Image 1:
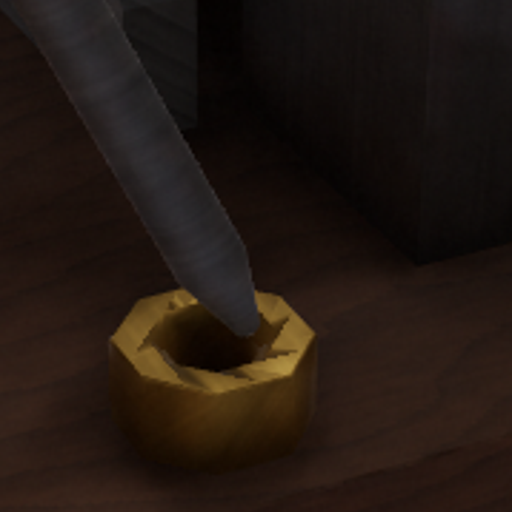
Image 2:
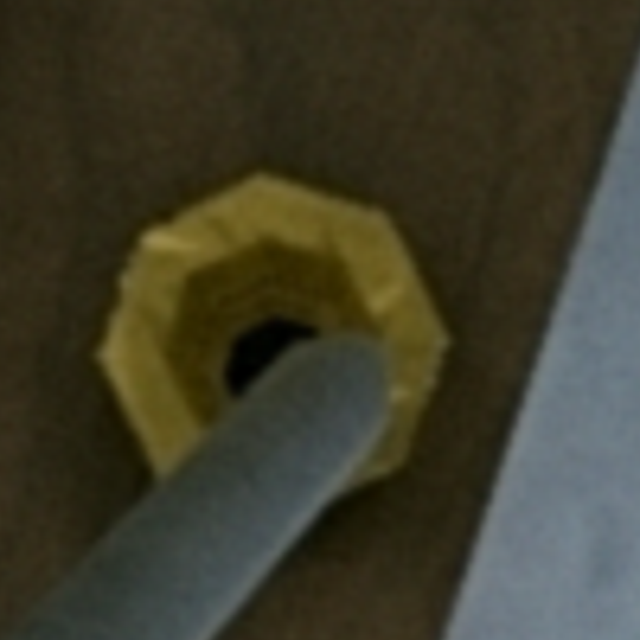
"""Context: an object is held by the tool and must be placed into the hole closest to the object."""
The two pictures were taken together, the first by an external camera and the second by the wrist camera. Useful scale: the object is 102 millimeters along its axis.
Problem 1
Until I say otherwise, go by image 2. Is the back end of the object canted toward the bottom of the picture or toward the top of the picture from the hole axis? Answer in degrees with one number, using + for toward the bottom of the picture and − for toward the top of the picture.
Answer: 18.7
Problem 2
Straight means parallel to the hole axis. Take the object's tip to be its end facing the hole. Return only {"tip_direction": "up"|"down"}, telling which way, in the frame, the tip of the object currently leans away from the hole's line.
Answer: {"tip_direction": "up"}
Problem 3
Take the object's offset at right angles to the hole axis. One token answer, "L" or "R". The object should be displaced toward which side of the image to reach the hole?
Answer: L
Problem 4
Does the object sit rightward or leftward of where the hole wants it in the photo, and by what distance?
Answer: Rightward, 4.7 mm
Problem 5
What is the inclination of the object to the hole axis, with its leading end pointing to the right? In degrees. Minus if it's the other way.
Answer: 16.9
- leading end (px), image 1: [249, 330]
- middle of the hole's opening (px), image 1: [212, 335]
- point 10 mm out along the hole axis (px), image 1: [212, 232]
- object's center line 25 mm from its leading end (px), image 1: [107, 85]
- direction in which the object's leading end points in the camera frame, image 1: [0.48, 0.76, 0.44]
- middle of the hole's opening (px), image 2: [271, 346]
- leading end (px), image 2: [369, 354]
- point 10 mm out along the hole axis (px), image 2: [270, 341]
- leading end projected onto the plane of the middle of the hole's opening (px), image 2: [368, 355]
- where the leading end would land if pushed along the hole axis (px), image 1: [249, 360]
